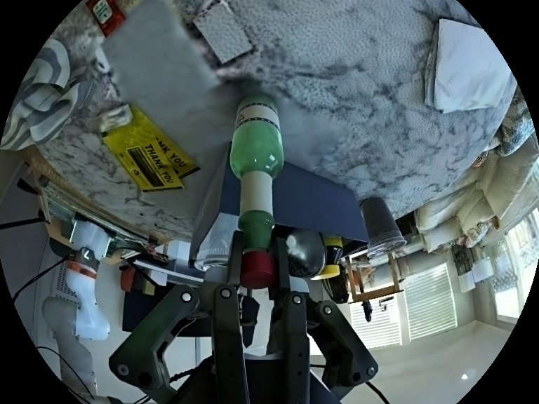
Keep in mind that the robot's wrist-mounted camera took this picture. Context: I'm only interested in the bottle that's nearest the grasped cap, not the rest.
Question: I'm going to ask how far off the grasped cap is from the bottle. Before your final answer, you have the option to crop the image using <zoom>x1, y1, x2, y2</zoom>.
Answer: <zoom>200, 220, 300, 320</zoom>
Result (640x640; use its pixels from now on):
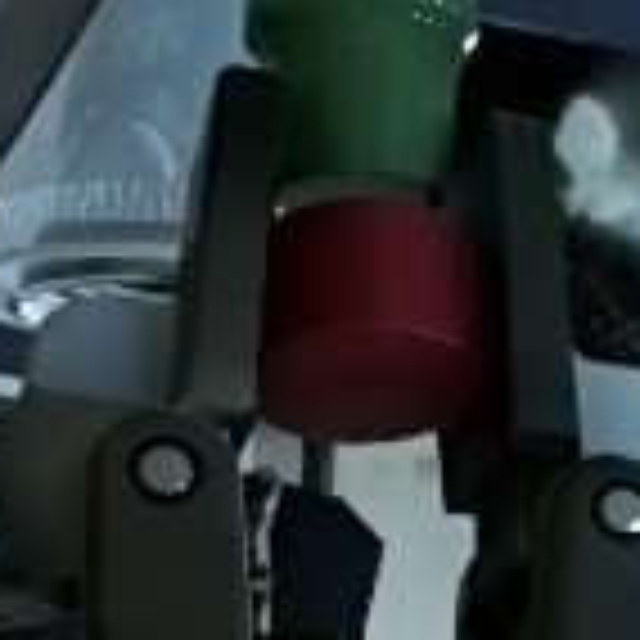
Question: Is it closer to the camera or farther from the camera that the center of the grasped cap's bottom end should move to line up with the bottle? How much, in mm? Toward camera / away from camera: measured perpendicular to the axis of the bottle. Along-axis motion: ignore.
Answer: Closer, 0.3 mm
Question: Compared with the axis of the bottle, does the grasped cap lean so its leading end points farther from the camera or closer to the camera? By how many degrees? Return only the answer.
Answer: Farther, 20°
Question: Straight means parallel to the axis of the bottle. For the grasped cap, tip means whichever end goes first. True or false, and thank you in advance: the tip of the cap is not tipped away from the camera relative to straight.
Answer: False
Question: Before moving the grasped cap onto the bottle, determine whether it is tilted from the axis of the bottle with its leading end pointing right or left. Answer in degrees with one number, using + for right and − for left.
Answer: 0
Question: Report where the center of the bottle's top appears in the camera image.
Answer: [361, 200]
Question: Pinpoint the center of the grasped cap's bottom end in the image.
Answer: [359, 265]
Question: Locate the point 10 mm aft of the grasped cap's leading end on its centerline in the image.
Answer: [360, 350]
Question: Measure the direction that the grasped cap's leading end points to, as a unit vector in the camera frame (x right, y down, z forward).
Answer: [-0.05, -0.60, 0.80]
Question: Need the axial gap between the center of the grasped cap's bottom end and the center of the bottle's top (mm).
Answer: 6.9 mm
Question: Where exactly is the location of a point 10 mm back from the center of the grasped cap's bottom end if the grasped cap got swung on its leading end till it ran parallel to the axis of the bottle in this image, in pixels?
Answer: [360, 362]
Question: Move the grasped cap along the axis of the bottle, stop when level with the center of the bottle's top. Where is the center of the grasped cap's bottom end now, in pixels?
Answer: [358, 201]
